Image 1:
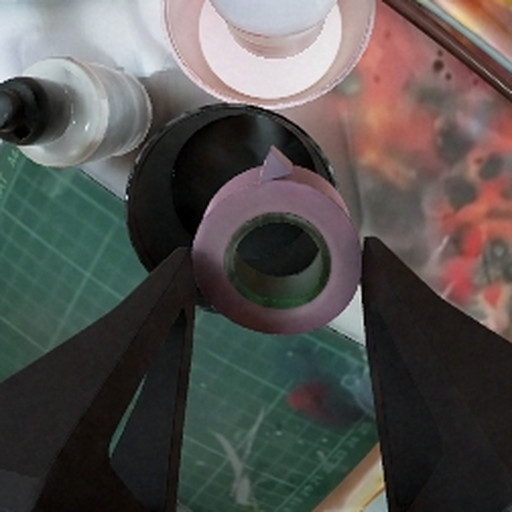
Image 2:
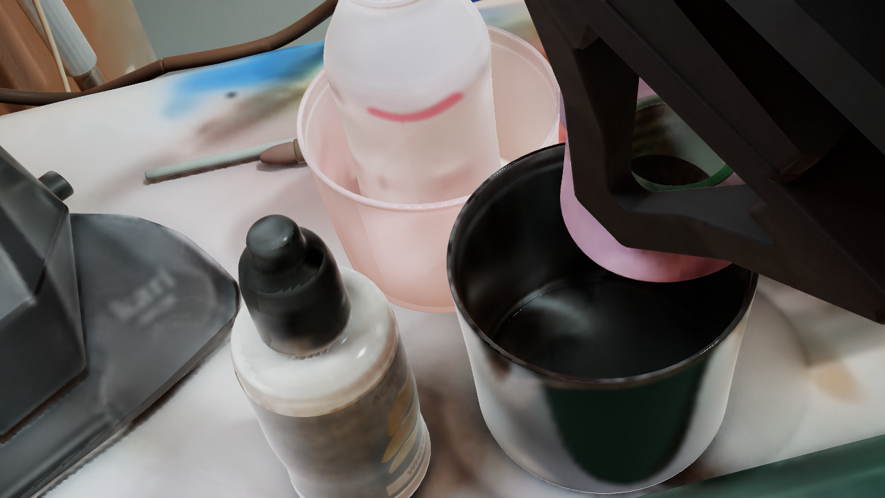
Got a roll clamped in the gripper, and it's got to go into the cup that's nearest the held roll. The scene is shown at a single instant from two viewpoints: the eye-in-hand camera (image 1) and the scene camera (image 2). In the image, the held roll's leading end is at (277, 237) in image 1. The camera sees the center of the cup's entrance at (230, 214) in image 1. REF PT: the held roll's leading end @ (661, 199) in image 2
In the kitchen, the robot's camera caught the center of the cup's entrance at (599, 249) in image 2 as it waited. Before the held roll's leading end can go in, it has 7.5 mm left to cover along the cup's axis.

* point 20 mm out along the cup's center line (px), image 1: (222, 230)
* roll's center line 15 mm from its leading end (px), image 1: (276, 257)
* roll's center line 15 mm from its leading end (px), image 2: (668, 152)
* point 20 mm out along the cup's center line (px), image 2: (599, 186)
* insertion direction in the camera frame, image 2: [0.12, 0.62, 0.78]
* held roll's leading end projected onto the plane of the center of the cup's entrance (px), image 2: (659, 223)
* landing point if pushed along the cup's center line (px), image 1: (277, 231)
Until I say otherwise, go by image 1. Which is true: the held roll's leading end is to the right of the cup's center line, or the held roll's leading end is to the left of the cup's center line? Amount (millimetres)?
right, 14 mm
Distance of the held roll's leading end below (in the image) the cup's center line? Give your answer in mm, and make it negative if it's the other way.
5
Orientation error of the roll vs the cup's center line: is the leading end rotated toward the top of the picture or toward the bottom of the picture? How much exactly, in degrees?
up, 4°
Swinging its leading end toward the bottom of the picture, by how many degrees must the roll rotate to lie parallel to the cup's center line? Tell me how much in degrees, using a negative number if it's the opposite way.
4
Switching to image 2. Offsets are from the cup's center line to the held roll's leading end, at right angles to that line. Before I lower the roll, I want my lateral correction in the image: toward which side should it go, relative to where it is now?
The left.
